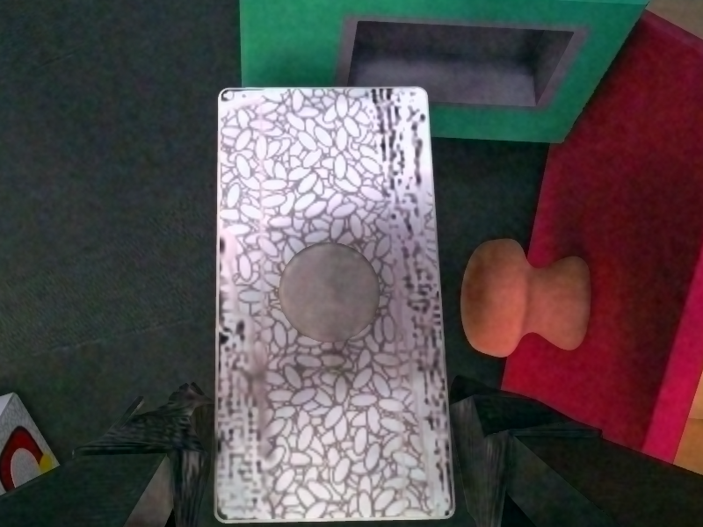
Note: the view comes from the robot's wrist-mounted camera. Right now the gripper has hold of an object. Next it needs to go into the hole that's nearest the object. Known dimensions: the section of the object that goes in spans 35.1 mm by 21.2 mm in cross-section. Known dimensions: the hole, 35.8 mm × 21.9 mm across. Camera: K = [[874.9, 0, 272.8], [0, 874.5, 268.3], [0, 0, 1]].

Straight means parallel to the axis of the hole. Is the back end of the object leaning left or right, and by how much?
Right, 2°

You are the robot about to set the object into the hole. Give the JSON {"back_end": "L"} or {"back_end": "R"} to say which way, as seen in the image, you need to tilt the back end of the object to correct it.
{"back_end": "L"}

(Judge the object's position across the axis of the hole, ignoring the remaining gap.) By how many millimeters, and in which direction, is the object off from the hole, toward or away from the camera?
1 mm away from the camera

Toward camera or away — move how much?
1 mm toward the camera.

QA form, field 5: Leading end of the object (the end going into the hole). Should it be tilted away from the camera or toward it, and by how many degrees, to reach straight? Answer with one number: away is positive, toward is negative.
12°

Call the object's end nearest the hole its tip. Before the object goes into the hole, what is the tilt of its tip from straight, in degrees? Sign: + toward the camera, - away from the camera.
+12°

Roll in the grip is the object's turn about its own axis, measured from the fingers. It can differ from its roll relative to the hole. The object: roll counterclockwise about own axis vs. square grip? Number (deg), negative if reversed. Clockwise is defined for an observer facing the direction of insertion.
-1

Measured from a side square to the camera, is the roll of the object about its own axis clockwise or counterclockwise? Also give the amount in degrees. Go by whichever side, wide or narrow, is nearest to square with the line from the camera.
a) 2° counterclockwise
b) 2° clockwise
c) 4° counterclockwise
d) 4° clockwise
d

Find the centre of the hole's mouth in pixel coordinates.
[452, 66]

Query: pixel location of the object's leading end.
[318, 109]

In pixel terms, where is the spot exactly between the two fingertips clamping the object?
[327, 400]

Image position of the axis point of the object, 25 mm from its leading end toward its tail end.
[322, 246]

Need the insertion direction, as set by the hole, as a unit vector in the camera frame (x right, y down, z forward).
[0.05, -0.92, 0.39]

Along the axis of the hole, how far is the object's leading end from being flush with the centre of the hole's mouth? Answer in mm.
7 mm

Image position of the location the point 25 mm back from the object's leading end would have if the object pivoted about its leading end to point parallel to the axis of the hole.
[314, 236]

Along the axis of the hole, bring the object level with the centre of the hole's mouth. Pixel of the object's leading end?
[320, 75]
